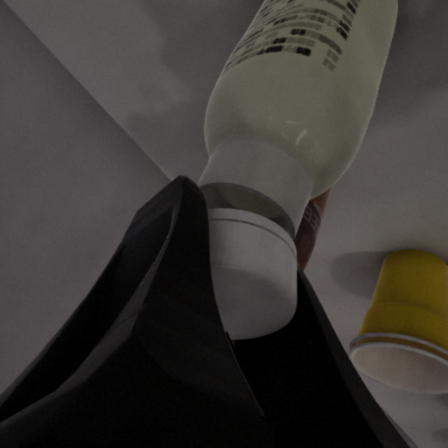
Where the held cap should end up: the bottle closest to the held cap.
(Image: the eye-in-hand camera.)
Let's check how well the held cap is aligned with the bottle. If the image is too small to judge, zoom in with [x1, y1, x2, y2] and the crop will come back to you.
[150, 140, 390, 380]
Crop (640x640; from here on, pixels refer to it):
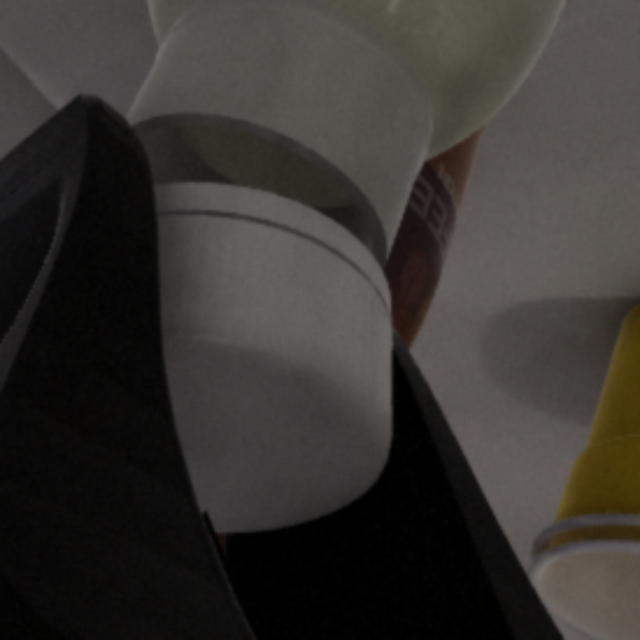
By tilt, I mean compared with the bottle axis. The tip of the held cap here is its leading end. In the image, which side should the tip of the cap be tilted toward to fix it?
Right
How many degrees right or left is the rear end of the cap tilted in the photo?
14° right.
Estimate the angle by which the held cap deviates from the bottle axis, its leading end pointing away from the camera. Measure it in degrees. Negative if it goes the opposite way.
9
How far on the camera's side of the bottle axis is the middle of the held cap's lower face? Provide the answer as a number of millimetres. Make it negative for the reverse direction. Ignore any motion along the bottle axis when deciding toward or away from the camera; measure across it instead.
-2.3
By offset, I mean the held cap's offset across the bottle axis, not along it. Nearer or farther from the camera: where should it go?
nearer
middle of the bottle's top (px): (241, 219)
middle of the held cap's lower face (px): (209, 306)
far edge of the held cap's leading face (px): (174, 399)
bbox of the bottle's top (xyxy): [104, 112, 387, 309]
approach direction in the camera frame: [0.35, -0.76, 0.55]
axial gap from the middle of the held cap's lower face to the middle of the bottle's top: 10.6 mm
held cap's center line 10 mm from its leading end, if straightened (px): (175, 384)
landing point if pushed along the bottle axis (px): (241, 232)
